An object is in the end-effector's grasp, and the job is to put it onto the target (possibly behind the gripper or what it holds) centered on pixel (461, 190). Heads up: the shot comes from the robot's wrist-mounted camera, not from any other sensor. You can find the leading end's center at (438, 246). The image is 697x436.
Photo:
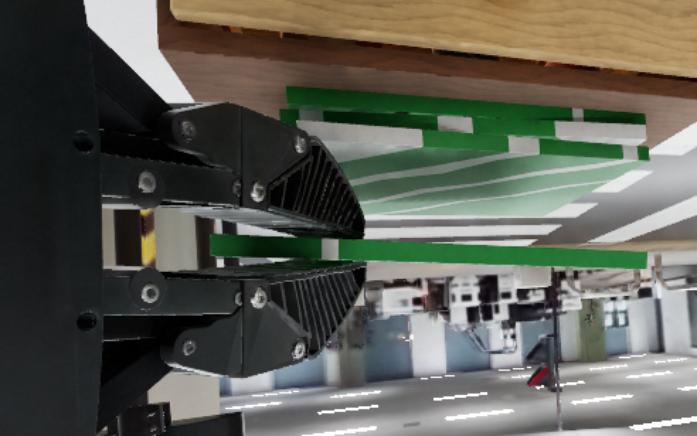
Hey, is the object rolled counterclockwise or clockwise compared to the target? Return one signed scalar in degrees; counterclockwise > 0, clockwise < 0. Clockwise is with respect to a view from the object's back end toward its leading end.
8

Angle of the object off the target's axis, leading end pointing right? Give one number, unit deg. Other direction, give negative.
5

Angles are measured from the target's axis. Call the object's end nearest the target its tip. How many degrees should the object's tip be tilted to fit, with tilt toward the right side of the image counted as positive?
-5°

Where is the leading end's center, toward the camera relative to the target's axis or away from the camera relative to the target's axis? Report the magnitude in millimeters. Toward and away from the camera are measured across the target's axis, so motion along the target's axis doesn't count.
Unclear from this view: probably between 31.0 mm toward and 19.0 mm toward. I'd look again from closer, or from another side.

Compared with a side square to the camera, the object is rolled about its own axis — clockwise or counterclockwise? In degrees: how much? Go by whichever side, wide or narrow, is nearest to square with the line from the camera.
clockwise, 5 degrees

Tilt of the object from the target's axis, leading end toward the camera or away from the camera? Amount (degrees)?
toward, 7 degrees
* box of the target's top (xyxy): [296, 138, 651, 216]
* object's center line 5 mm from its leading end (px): (438, 257)
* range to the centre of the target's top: 26.4 cm
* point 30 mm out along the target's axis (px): (465, 247)
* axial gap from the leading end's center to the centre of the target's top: 32.4 mm
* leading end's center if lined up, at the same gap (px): (465, 252)
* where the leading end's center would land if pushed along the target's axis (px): (433, 178)
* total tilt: 9 degrees
